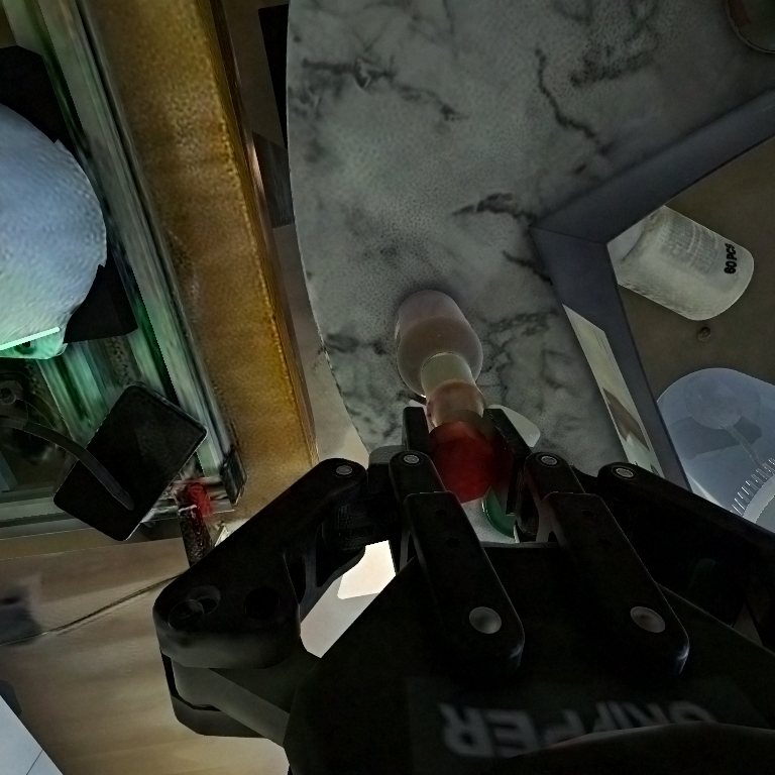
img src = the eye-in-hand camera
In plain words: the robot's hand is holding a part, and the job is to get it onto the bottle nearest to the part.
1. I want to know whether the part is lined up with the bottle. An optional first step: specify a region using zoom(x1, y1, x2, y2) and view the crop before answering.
zoom(390, 400, 520, 530)
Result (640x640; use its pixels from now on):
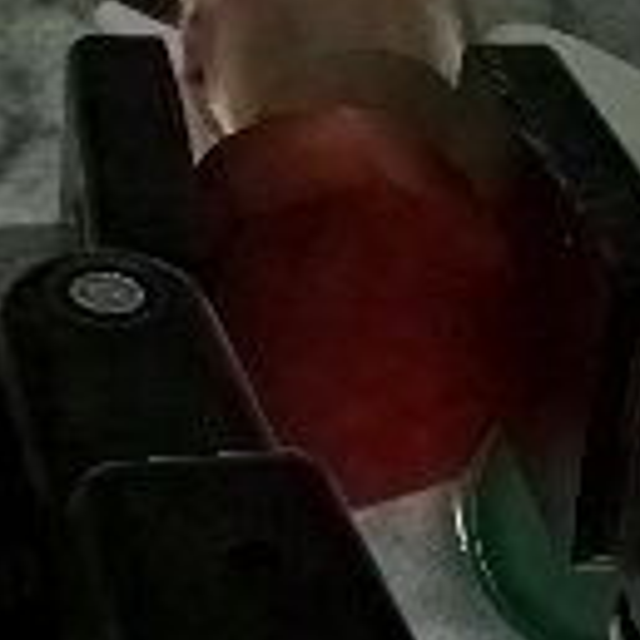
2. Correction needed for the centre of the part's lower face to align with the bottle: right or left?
right
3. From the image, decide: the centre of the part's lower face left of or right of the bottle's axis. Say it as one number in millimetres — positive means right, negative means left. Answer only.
-6
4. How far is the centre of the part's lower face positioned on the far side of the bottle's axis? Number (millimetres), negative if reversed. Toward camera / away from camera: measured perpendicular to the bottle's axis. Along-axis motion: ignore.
-2
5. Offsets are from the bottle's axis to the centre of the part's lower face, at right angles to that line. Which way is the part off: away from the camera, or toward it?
toward
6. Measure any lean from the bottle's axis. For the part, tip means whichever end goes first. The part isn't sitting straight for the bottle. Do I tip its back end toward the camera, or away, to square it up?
Away
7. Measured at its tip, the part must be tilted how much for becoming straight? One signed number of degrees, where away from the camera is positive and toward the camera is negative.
-5°
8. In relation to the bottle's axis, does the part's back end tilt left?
no
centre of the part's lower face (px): (317,262)
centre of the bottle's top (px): (362,150)
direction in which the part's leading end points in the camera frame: [-0.03, -0.29, 0.96]
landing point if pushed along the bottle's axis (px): (286,145)
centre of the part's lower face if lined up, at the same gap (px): (400,268)
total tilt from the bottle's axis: 6 degrees
